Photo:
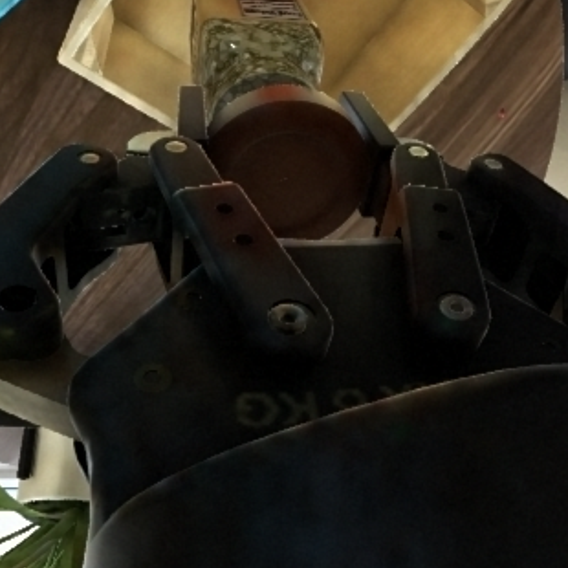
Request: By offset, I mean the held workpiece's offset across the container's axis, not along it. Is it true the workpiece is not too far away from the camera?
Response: Yes
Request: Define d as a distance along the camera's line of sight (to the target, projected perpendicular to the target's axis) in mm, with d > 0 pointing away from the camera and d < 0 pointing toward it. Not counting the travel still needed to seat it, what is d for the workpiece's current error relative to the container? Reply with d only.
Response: -2.0
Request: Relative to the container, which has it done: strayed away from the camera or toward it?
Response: toward
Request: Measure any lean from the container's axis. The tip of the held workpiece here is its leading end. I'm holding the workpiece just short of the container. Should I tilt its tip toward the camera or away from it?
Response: Toward the camera.
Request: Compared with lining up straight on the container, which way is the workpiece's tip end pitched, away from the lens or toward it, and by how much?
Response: Away from the lens, 8°
